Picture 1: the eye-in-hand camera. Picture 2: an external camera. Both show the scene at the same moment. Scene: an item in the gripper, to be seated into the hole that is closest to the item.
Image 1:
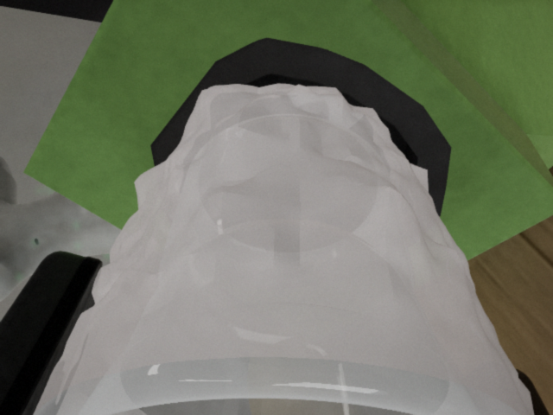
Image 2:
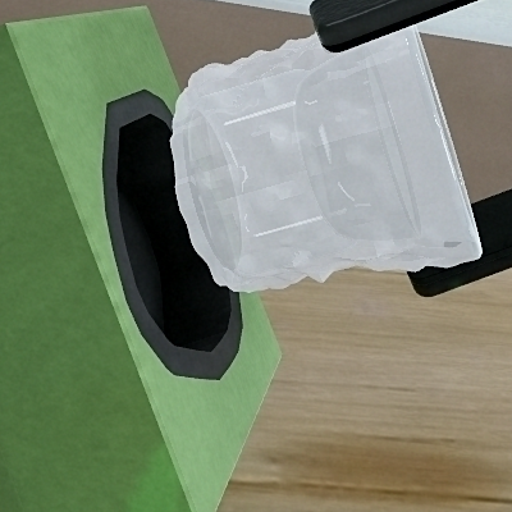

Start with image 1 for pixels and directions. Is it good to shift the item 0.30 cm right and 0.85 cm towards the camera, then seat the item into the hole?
No. That move goes the wrong way. Swing the item's back end 5° left, pivoting on its leading end. Move the item 0.30 cm right and 0.85 cm away from the camera. Then slide it straight in.
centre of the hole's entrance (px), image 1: [287, 196]
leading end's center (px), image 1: [275, 192]
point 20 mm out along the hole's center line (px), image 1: [278, 256]
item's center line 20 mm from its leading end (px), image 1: [271, 264]
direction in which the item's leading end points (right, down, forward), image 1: [0.03, -0.68, 0.73]
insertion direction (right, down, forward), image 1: [0.11, -0.65, 0.75]
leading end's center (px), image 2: [207, 182]
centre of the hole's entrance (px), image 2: [174, 231]
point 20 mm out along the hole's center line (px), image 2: [254, 202]
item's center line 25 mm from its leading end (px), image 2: [310, 154]
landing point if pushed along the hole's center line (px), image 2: [170, 196]
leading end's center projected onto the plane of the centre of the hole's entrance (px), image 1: [279, 167]

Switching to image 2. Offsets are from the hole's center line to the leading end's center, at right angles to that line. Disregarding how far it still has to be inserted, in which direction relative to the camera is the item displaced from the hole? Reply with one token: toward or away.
away

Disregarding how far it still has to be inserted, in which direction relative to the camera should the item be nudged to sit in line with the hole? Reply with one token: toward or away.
toward
